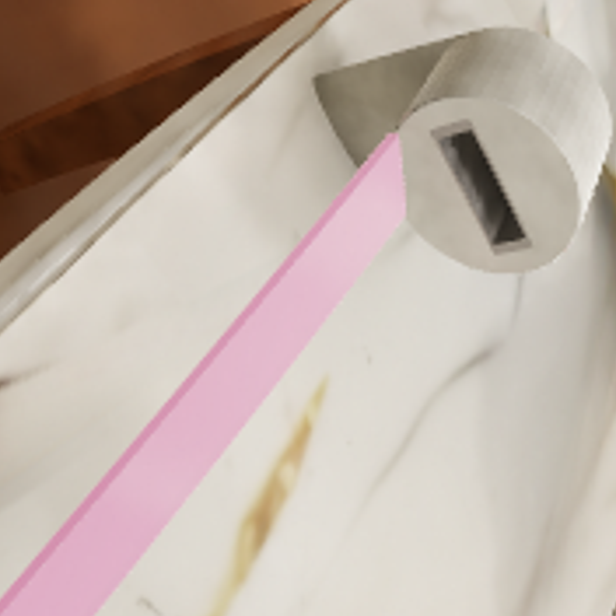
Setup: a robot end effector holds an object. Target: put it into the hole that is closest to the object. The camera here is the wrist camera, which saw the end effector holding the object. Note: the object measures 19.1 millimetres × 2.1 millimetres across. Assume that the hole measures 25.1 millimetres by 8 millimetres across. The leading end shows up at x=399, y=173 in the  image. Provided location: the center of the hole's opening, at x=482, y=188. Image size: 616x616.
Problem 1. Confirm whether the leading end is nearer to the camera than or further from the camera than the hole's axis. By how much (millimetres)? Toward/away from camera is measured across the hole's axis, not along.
further, 4 mm
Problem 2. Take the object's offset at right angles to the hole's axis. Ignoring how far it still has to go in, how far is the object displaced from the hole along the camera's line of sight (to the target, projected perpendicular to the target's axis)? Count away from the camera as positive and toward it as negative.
+4 mm
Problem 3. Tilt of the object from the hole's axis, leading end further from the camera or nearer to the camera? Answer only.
nearer
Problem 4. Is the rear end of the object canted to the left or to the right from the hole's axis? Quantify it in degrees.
left, 4°
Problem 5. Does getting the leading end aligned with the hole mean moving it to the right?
yes
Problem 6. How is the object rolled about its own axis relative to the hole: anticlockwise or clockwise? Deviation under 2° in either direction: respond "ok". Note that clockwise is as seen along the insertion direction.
clockwise
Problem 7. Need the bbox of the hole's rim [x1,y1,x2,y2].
[437, 129, 526, 245]
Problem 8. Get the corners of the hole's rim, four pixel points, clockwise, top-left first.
x=437, y=139, x=471, y=129, x=526, y=238, x=492, y=245
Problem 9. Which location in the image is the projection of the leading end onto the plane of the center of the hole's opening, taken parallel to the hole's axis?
x=406, y=161
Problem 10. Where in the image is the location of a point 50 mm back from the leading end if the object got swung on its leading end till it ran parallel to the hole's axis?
x=311, y=314
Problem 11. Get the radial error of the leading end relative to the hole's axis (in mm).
16 mm
